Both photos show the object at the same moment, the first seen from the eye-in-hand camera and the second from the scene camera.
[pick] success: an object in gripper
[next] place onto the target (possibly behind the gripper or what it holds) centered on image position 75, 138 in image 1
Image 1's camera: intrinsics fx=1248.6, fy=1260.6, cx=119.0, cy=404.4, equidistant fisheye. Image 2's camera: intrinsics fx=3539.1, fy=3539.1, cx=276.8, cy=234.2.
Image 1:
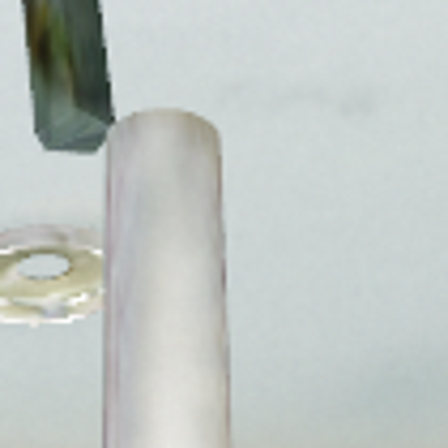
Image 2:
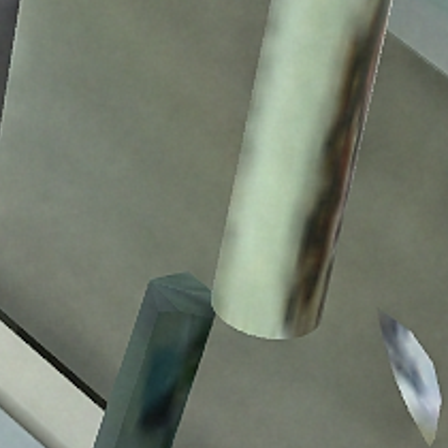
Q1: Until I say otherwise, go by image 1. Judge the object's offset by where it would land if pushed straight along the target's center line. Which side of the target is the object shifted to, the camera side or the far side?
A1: The camera side, 1.6 mm.
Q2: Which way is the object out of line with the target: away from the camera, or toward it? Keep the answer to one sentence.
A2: It is out of line toward the camera.
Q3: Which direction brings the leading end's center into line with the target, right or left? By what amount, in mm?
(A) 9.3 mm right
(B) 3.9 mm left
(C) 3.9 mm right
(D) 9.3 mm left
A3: D
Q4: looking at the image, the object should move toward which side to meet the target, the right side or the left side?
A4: the left side
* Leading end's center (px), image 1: x=162, y=141
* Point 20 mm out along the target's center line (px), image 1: x=88, y=302
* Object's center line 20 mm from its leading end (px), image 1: x=165, y=311
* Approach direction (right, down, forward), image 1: [-0.08, -0.93, 0.37]
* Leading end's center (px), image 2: x=266, y=307
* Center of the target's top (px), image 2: x=183, y=291
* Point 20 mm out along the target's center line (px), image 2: x=228, y=142
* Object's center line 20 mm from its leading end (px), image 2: x=299, y=152
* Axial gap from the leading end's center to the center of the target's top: 2.5 mm
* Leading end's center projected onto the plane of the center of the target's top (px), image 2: x=260, y=325
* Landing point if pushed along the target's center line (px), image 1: x=160, y=121
